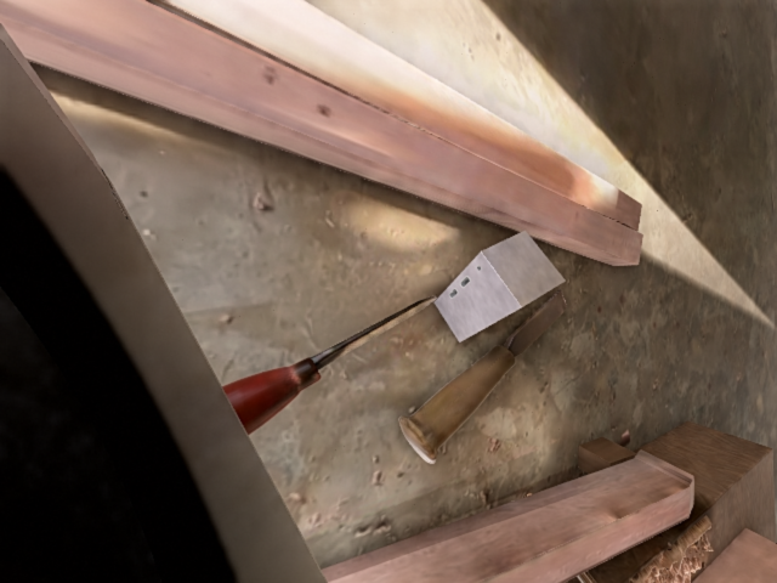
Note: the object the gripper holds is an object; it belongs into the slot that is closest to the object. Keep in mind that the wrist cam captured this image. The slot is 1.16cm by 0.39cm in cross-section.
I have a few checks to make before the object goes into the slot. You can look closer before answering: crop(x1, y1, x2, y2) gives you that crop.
crop(360, 200, 490, 330)
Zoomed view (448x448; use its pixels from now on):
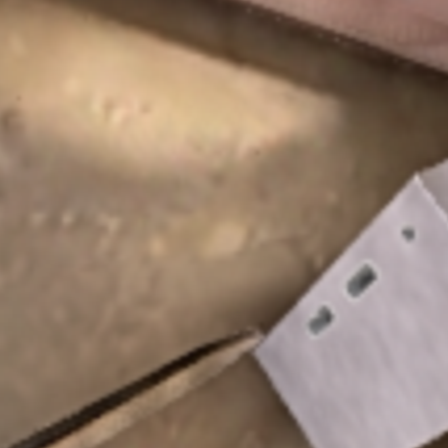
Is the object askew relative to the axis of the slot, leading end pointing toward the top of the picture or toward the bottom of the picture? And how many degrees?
Up, 1 deg
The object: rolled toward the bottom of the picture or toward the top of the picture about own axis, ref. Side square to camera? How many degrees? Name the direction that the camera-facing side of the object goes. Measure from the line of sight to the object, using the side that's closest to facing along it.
Unclear from this view: somewhere between 52 deg up and 20 deg up. I'd look again from closer, or from another side.
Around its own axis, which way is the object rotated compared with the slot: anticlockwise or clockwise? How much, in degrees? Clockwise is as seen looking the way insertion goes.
Can't tell exactly from this view: probably between 6 deg clockwise and 25 deg anticlockwise. A closer look or another angle would help.
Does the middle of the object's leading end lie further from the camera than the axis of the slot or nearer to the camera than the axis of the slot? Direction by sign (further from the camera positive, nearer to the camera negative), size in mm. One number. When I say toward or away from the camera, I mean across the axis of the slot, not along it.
-0.1
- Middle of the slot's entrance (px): [360, 281]
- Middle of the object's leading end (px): [260, 332]
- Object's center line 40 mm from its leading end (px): [87, 426]
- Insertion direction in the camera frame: [0.85, -0.40, 0.35]
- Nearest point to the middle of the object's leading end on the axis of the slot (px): [260, 332]
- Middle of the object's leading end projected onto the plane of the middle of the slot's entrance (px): [360, 281]
